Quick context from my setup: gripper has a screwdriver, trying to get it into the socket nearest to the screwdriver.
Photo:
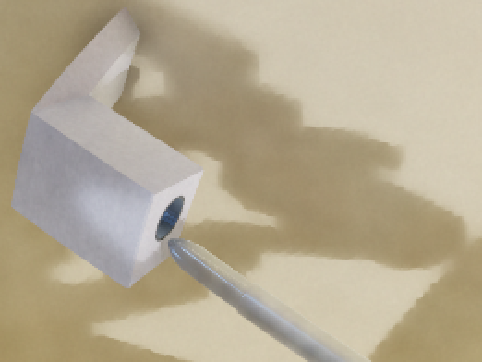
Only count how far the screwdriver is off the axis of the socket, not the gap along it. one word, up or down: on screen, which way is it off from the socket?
down
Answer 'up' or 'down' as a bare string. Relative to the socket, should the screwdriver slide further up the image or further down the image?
up
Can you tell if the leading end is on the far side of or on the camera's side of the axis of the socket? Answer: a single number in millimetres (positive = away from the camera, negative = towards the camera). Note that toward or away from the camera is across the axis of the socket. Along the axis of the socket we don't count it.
+1.8
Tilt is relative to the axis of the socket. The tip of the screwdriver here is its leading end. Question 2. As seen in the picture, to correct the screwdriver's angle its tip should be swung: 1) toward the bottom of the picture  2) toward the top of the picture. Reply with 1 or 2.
1
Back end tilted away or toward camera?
toward
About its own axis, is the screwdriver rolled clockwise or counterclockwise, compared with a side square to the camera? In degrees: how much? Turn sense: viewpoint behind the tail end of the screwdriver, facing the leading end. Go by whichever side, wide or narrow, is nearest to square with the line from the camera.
Can't tell exactly from this view: somewhere between 28° counterclockwise and 57° counterclockwise. I'd look again from closer, or from another side.
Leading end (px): (169, 241)
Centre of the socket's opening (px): (169, 218)
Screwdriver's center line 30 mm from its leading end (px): (279, 321)
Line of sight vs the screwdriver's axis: 65°
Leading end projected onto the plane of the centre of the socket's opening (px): (162, 237)
